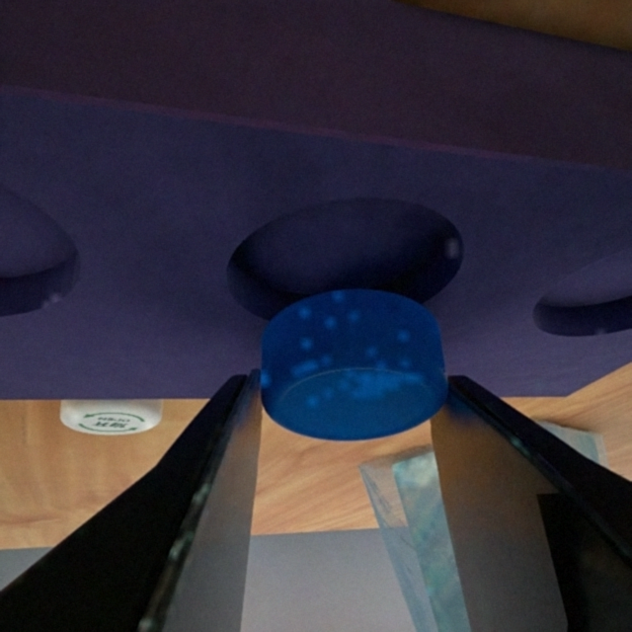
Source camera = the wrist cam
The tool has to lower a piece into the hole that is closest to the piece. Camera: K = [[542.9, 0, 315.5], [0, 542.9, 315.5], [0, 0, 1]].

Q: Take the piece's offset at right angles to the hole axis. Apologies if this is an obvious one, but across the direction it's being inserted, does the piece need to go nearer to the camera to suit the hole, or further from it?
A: nearer

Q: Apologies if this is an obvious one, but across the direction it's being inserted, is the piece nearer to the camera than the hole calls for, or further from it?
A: further

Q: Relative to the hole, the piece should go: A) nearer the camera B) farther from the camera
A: A

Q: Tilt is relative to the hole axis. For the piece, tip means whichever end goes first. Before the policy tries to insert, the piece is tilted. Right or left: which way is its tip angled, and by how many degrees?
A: Right, 3 degrees

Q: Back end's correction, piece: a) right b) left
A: a

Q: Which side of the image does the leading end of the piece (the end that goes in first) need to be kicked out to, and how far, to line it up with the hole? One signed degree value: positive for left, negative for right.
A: 3°

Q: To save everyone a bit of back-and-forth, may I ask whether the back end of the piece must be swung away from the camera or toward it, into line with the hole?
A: Away

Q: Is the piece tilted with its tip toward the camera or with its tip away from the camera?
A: It's tilted 9° with its tip away from the camera.

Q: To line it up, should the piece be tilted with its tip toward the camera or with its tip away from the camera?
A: Tilt it 9° with its tip toward the camera.
